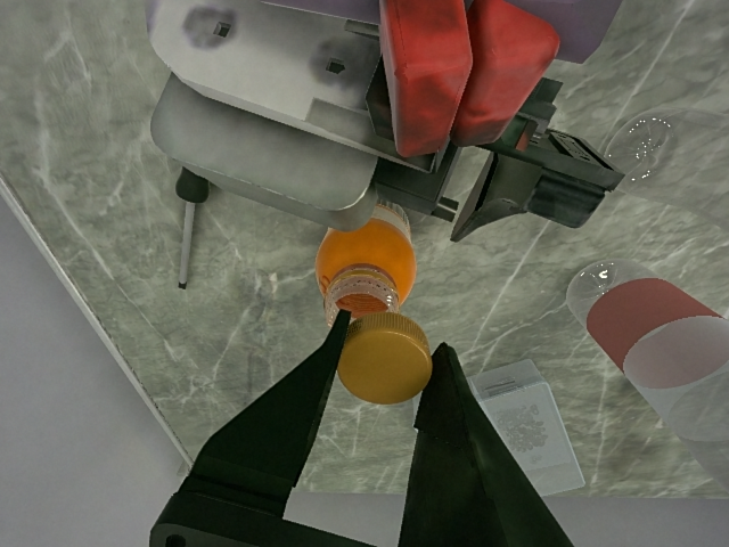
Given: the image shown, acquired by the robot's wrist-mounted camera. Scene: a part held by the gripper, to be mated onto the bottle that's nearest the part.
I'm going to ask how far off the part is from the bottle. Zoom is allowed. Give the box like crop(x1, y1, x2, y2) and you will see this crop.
crop(270, 230, 470, 430)
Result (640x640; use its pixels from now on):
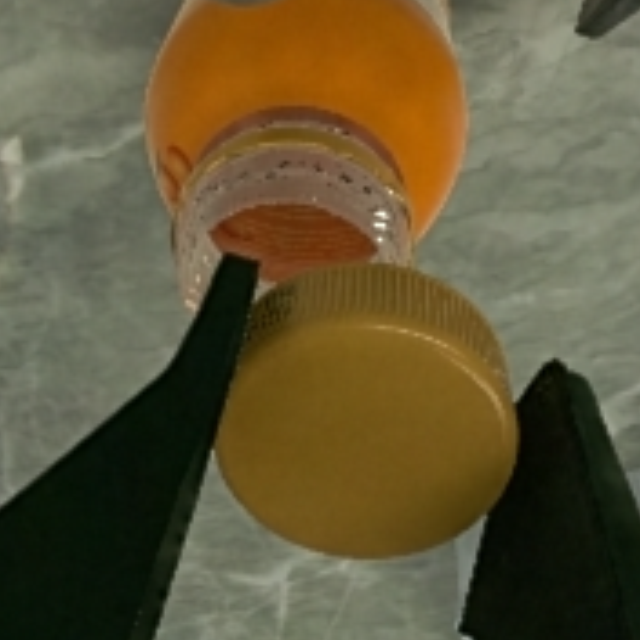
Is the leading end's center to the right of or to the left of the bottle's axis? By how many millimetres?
right, 11.9 mm
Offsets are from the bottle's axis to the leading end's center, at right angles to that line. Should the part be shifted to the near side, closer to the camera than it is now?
Yes
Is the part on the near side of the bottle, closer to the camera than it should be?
No
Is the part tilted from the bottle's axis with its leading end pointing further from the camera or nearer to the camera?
further
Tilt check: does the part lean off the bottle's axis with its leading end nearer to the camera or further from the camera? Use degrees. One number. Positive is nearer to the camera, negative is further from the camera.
-6.7
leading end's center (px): (363, 386)
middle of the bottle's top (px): (288, 287)
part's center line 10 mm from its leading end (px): (363, 434)
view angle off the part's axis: 37.6 deg
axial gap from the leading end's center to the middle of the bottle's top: 18.2 mm
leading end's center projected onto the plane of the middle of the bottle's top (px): (363, 302)
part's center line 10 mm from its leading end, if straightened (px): (363, 441)
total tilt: 6.7 deg
